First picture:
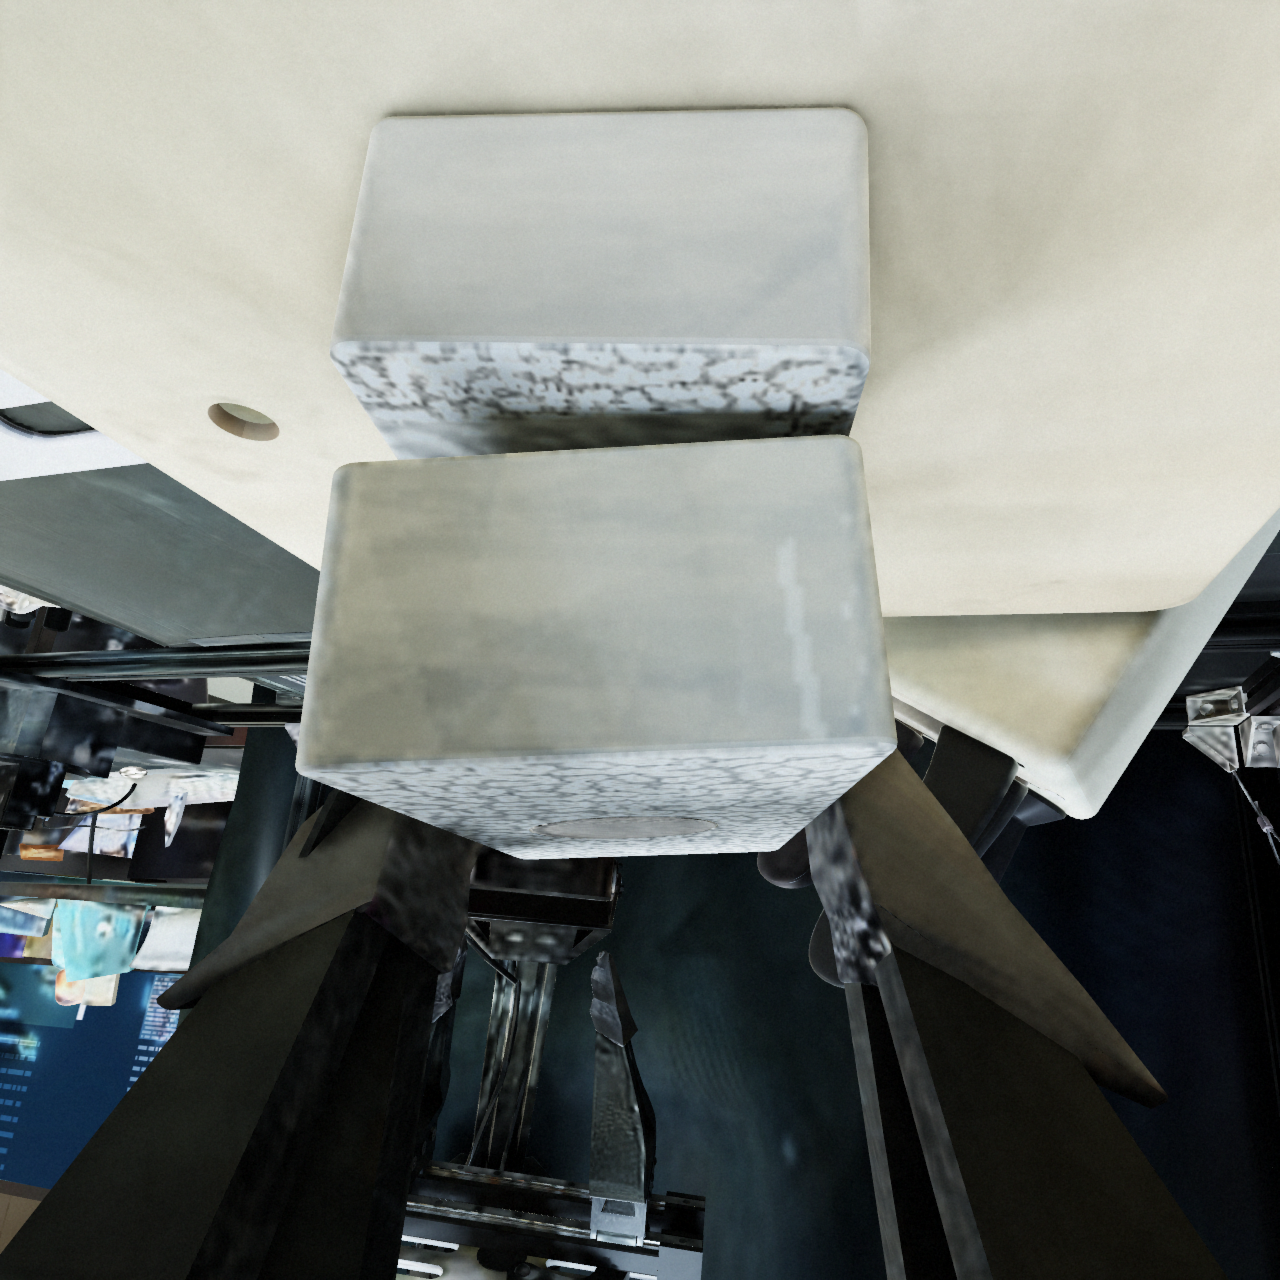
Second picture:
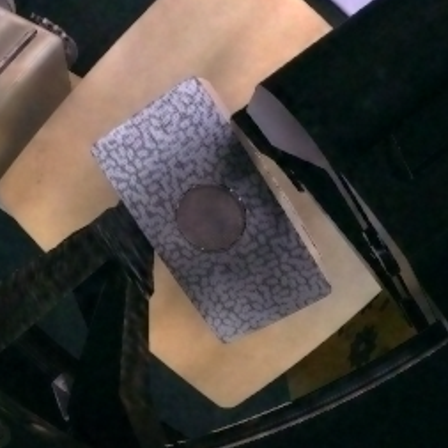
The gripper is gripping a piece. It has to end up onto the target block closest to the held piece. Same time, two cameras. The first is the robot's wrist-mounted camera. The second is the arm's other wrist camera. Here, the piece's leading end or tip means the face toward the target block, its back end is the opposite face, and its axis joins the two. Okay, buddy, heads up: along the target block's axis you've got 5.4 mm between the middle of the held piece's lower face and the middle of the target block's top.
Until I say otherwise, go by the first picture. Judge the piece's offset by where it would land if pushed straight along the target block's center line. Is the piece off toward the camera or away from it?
away
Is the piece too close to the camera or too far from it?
Too far
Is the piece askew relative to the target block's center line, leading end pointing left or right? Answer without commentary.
left
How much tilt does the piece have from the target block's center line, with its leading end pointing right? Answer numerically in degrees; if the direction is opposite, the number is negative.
-6
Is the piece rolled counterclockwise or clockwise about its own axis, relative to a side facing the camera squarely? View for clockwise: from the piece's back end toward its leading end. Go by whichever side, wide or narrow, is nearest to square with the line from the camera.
counterclockwise
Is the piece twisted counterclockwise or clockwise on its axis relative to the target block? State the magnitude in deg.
clockwise, 1°
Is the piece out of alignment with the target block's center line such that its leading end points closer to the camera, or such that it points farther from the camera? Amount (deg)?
farther, 1°
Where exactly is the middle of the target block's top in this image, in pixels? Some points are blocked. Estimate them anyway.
(631, 568)
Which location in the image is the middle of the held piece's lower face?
(627, 626)
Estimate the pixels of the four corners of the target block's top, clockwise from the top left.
(303, 337), (884, 347), (781, 674), (527, 660)
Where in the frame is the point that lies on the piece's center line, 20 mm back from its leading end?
(632, 816)
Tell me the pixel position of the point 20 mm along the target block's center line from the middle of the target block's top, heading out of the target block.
(614, 756)
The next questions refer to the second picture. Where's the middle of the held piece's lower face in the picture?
(220, 202)
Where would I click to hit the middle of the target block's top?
(225, 207)
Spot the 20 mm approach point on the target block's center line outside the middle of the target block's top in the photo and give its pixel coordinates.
(223, 222)
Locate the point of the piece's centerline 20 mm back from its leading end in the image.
(211, 222)
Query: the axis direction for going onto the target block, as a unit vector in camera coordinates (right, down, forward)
[0.11, -0.09, 0.99]
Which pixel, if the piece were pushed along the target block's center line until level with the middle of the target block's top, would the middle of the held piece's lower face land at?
(220, 199)
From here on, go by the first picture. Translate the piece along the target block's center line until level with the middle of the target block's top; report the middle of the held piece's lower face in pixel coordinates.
(631, 579)
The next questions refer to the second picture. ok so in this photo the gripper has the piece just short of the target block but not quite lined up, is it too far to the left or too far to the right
too far to the left
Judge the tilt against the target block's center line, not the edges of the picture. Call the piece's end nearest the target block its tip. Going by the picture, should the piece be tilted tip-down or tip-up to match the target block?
tip-down
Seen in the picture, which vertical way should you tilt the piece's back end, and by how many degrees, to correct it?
Up, 4°
